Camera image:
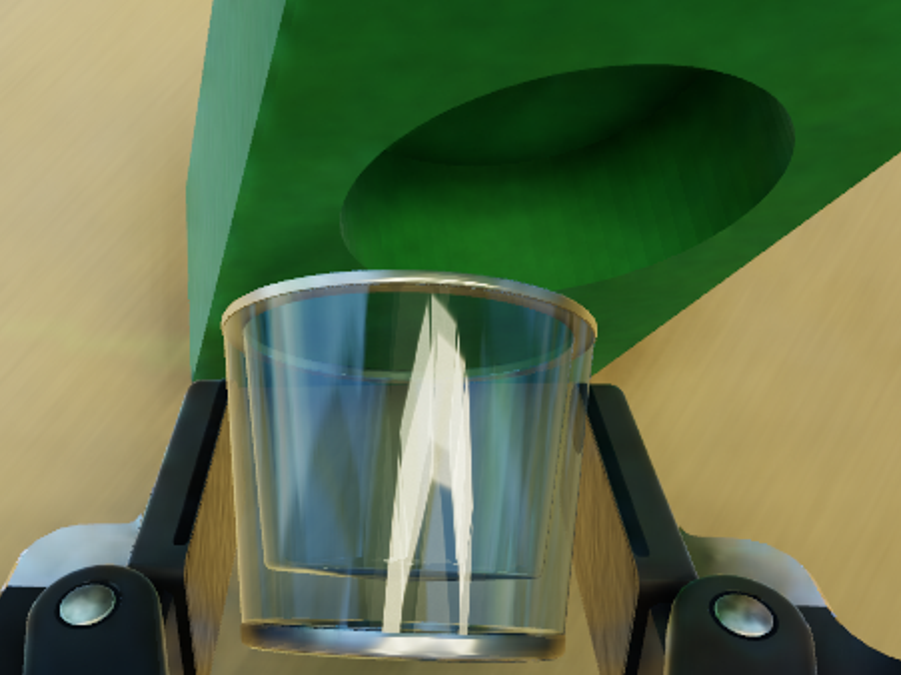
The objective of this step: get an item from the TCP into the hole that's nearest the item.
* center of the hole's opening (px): [559, 205]
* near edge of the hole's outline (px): [562, 72]
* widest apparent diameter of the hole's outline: 464 px
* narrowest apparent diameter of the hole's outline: 211 px
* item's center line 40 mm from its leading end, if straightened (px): [447, 646]
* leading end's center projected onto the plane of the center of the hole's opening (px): [400, 276]
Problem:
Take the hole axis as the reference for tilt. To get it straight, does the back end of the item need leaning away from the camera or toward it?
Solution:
Toward the camera
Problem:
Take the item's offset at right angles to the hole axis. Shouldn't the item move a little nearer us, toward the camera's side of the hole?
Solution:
Yes
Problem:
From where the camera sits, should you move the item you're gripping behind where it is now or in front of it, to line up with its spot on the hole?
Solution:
In front
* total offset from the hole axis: 25.1 mm
